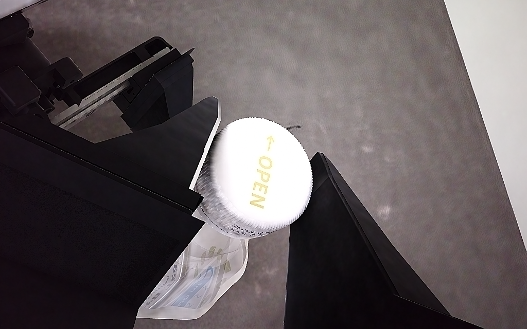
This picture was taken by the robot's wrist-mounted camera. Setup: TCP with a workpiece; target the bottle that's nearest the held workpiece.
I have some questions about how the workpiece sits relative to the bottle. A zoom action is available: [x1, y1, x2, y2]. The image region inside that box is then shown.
[130, 100, 340, 310]
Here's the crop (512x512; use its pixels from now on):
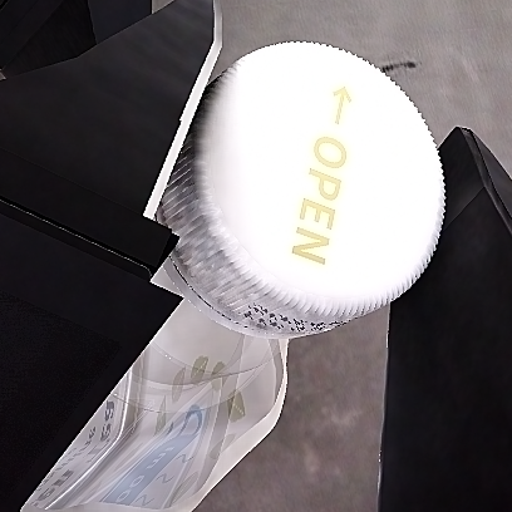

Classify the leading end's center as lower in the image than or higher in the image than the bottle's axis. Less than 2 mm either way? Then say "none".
Higher

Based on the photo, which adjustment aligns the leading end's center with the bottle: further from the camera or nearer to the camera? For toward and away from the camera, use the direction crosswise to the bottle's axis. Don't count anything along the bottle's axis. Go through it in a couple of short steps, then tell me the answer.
Leading end at [268, 209], bottle at [219, 267]
Gap along the axis ≈ 5.5 mm
Pushed straight on, it lands at [247, 219]
Its miss has a component of 45.5 px further from the camera
Scale that way ≈ 7.62 px/mm
Offset = 45.5 / 7.62 = 6.0 mm
Final answer: Nearer

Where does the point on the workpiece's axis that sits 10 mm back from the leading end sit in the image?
[307, 185]

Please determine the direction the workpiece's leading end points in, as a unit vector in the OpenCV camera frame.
[-0.46, 0.30, 0.84]

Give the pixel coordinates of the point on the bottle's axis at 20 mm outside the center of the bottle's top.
[300, 233]
